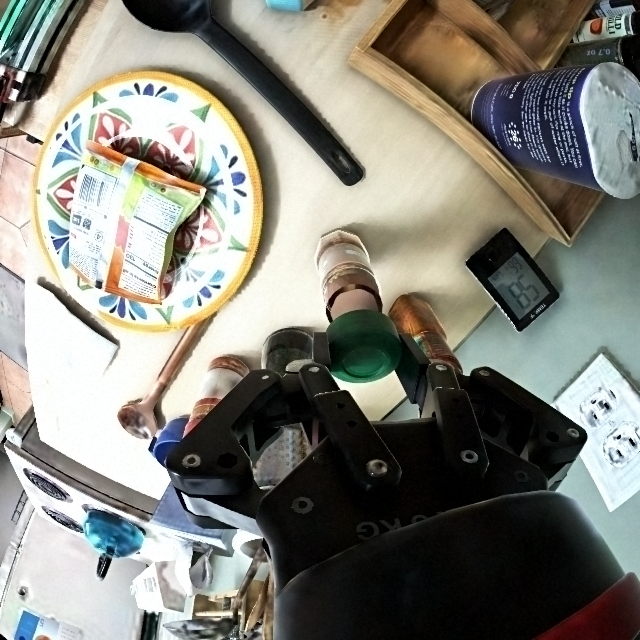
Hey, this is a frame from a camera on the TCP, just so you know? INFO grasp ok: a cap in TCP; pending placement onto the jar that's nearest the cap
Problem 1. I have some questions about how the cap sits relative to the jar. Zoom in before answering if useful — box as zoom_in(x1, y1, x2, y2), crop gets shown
zoom_in(290, 270, 420, 400)
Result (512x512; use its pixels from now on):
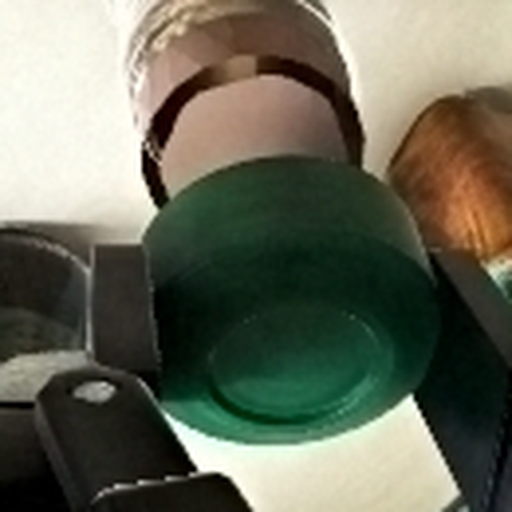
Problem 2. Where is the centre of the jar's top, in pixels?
(254, 159)
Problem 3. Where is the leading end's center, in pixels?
(278, 266)
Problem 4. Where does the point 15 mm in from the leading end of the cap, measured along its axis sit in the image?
(290, 345)
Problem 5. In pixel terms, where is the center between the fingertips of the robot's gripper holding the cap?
(277, 308)
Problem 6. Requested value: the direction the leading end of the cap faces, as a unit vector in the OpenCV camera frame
[-0.02, -0.65, 0.76]
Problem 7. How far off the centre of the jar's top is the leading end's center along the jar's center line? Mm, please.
26.2 mm
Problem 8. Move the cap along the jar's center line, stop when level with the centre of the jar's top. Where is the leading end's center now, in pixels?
(254, 171)
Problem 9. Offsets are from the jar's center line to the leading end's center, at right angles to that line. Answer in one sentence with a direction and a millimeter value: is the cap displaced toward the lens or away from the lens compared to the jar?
It is displaced 2.1 mm away from the lens.
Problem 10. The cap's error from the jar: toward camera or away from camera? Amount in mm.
Away from camera, 2.1 mm.
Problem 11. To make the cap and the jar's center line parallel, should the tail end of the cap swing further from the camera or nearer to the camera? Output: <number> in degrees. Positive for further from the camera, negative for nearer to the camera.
-8
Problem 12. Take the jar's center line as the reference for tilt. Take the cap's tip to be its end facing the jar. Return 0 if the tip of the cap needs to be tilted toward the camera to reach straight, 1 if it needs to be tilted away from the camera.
1
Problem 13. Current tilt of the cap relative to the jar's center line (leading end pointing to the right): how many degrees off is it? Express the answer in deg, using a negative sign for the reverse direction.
3
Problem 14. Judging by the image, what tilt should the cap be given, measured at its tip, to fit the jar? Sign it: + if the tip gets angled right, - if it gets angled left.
-3°
